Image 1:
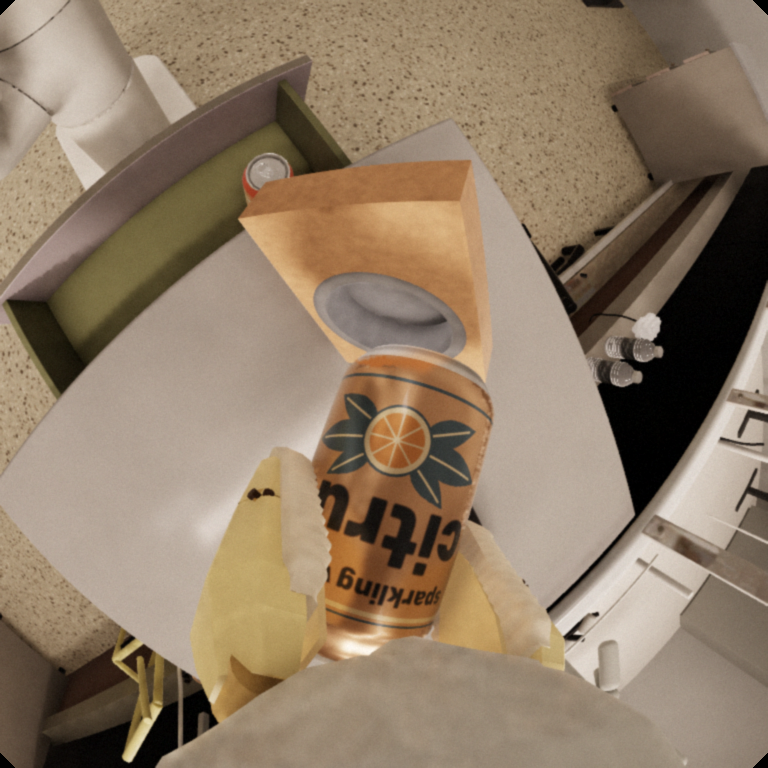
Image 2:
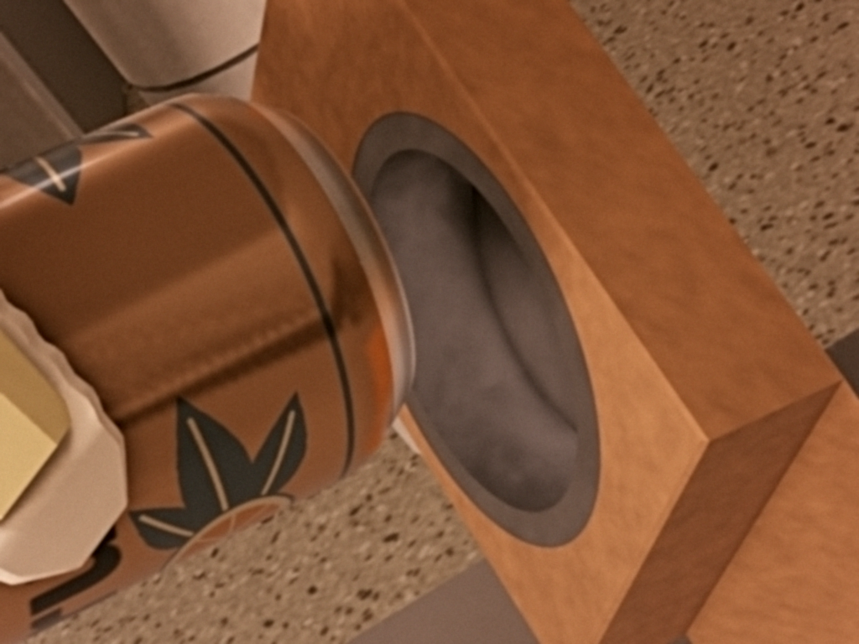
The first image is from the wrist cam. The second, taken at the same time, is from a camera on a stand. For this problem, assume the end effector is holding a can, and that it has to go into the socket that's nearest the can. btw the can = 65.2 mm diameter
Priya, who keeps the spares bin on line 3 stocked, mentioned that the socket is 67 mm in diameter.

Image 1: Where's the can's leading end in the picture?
(425, 374)
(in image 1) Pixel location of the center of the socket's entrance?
(387, 324)
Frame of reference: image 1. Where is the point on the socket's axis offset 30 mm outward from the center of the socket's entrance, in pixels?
(369, 377)
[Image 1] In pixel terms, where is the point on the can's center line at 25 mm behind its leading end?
(408, 429)
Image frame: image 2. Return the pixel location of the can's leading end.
(326, 258)
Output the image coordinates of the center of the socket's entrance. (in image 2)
(467, 332)
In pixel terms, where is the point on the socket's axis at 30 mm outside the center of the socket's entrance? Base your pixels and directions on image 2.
(316, 396)
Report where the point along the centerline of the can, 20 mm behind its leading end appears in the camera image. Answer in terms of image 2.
(217, 308)
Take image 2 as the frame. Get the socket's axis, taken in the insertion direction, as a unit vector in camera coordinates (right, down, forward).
[0.85, -0.35, 0.39]
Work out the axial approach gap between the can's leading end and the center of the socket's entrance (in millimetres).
28 mm
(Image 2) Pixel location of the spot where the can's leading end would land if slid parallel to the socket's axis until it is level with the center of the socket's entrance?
(473, 201)
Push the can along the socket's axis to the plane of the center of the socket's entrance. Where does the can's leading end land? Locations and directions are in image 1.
(440, 321)
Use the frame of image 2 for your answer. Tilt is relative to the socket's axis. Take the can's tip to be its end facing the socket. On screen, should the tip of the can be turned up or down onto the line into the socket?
down
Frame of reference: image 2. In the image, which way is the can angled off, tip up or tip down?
Tip up
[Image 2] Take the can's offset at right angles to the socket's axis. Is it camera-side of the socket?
Yes.
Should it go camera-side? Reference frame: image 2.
No.
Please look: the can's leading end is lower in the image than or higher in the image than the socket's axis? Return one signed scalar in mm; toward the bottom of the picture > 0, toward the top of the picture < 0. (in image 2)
-20
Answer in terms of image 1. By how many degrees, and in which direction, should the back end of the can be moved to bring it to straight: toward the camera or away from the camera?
3°, toward the camera
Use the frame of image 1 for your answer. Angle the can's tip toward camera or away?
away
